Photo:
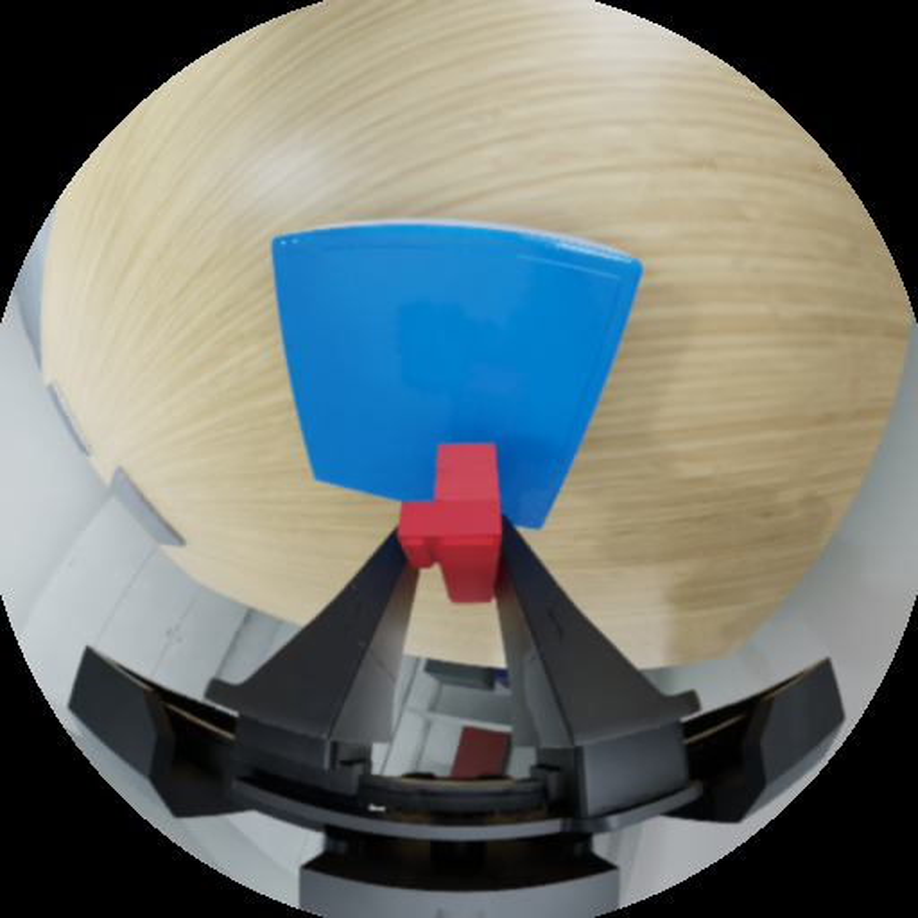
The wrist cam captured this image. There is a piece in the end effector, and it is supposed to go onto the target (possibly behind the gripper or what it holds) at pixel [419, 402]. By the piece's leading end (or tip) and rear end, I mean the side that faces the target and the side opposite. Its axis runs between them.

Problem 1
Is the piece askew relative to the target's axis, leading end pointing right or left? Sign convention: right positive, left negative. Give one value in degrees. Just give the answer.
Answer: -14
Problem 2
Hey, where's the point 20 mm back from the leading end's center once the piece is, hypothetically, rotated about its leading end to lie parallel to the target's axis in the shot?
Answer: [455, 542]
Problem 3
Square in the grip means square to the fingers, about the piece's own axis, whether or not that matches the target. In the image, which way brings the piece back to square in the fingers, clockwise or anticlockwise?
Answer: clockwise
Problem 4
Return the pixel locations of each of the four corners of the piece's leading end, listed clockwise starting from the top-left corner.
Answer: [437, 444], [494, 442], [491, 528], [450, 529]
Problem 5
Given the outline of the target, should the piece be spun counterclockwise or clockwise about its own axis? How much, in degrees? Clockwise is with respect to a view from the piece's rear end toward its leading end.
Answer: 8° clockwise
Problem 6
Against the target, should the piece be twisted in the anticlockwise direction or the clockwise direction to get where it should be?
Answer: clockwise
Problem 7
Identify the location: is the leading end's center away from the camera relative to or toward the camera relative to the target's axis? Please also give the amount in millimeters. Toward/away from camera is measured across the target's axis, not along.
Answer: 18 mm away
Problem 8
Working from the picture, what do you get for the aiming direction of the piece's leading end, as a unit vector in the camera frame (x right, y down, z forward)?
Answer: [0.01, -0.74, 0.67]
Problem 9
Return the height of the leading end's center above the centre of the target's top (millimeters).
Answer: 12
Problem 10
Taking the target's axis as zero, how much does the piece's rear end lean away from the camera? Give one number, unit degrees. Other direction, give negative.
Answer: 3
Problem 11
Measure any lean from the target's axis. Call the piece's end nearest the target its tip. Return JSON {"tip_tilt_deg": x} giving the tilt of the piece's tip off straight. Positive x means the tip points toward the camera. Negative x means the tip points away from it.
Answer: {"tip_tilt_deg": 3}
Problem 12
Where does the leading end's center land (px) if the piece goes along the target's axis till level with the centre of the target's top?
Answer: [475, 470]
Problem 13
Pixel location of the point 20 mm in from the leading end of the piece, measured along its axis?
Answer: [469, 547]
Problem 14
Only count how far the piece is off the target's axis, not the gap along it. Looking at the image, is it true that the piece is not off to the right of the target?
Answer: No
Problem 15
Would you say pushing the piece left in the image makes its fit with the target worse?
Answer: No
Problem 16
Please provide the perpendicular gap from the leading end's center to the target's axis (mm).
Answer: 32
